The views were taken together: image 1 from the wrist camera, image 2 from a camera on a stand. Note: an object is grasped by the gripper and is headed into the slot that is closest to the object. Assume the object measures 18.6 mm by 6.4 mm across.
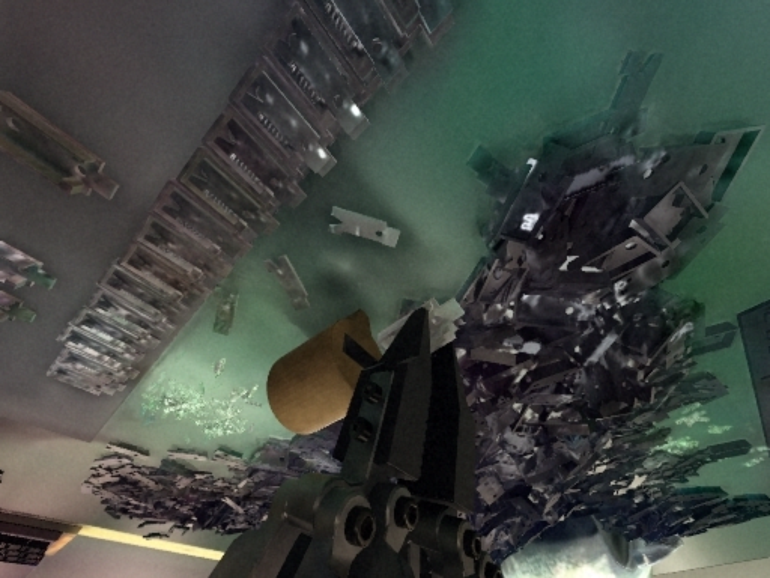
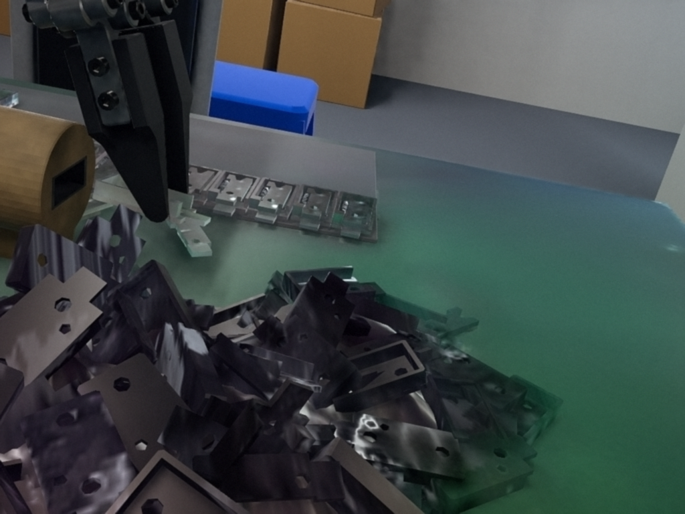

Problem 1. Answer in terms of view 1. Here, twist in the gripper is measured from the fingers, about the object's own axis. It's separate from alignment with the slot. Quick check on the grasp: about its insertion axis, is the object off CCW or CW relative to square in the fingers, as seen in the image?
CW
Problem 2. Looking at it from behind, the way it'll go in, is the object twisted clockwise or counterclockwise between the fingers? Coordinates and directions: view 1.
clockwise
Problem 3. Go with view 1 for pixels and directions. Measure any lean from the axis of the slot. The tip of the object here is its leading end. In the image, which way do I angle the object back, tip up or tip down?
Tip up
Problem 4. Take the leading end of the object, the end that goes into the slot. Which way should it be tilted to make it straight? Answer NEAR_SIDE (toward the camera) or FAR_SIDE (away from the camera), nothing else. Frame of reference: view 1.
FAR_SIDE
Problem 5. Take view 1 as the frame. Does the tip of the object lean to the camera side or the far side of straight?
It leans to the camera side, by 3°.
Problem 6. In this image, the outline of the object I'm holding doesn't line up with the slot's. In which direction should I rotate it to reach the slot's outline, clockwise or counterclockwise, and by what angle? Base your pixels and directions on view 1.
Counterclockwise, 11°.
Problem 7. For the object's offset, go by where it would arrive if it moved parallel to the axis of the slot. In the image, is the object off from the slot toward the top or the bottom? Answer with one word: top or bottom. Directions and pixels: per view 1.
bottom
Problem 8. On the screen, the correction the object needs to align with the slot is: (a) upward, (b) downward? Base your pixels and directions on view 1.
(a) upward
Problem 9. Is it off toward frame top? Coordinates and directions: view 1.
No
